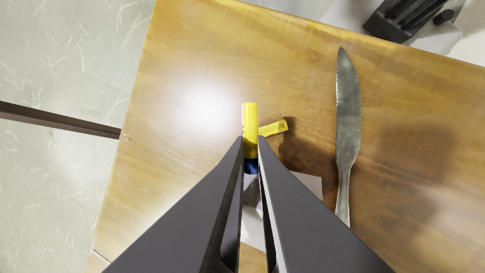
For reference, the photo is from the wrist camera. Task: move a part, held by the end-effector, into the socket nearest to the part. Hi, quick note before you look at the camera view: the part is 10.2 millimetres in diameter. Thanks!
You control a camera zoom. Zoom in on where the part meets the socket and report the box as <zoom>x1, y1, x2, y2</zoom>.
<zoom>210, 110, 320, 220</zoom>
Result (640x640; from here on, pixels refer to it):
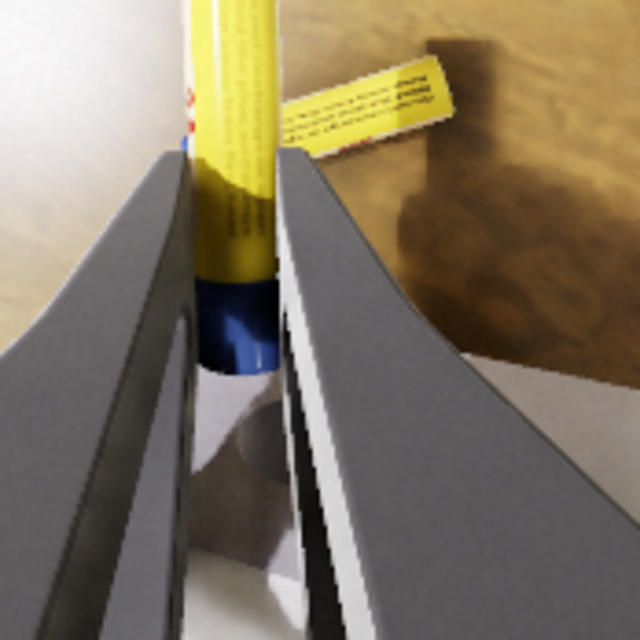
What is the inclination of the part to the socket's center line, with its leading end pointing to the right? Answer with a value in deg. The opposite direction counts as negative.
0
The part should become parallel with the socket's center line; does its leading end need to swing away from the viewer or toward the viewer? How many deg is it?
Away, 21°
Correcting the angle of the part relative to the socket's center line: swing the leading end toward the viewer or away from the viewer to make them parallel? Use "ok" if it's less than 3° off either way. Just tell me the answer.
Away
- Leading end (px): (243, 369)
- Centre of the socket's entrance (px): (295, 440)
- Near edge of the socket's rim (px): (297, 486)
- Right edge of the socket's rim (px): (353, 440)
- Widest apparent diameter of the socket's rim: 117 px
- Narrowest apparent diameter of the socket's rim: 86 px
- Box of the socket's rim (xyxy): [237, 399, 353, 486]
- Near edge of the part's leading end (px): (242, 386)
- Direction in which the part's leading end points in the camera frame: [0.04, 1.00, 0.09]
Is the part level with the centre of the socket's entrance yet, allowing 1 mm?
No
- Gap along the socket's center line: 11 mm
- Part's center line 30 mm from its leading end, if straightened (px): (232, 119)
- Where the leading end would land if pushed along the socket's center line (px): (246, 444)
